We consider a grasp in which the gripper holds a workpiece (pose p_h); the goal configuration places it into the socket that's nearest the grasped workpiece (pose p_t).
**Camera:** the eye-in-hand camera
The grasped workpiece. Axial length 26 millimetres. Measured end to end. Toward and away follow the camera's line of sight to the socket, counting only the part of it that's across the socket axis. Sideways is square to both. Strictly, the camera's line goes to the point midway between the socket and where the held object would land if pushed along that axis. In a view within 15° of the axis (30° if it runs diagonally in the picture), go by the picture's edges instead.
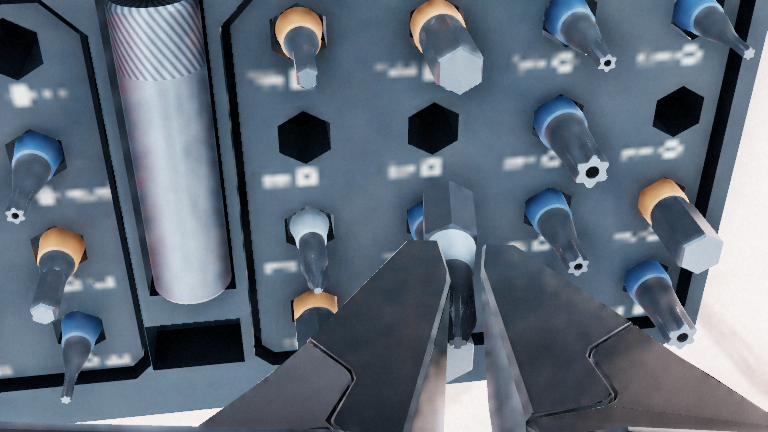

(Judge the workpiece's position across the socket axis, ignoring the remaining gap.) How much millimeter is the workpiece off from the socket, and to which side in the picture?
1.8 mm to the left

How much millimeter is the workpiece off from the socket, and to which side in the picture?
1.8 mm to the left

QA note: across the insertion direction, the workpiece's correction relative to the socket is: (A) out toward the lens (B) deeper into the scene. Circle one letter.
A

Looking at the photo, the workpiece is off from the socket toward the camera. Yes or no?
No

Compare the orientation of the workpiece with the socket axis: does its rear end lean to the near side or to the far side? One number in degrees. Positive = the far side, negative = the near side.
+2.0

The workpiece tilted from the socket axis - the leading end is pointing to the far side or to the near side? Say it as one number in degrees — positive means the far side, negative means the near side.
-2.0

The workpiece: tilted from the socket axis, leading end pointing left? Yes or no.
No

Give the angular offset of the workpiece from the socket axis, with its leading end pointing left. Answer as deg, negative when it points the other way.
-10.0

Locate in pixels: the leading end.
x=447, y=199

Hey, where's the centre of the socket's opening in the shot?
x=433, y=128

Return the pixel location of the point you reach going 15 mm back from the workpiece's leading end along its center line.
x=452, y=277

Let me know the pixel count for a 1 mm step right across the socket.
7.2

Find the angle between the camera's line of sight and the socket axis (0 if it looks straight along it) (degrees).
29.8

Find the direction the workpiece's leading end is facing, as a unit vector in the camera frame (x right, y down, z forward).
[0.01, -0.62, 0.78]

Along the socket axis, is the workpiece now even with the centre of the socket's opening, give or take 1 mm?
No

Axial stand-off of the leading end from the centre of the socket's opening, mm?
11.4 mm

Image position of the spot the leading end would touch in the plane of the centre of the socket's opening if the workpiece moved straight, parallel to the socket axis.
x=431, y=157

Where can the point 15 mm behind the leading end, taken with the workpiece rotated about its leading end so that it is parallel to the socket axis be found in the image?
x=472, y=267

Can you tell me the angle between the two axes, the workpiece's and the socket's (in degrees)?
10.2
